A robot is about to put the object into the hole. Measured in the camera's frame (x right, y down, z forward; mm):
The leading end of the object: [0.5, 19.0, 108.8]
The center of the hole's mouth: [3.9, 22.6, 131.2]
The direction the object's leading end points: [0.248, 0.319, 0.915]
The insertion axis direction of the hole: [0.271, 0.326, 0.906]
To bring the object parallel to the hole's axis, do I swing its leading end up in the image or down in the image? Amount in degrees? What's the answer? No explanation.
Down, 1 degree

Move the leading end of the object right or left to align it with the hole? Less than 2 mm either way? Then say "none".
Left

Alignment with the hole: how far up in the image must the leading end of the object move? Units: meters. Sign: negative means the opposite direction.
0.004

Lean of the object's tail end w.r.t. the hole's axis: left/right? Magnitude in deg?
Right, 1 degree
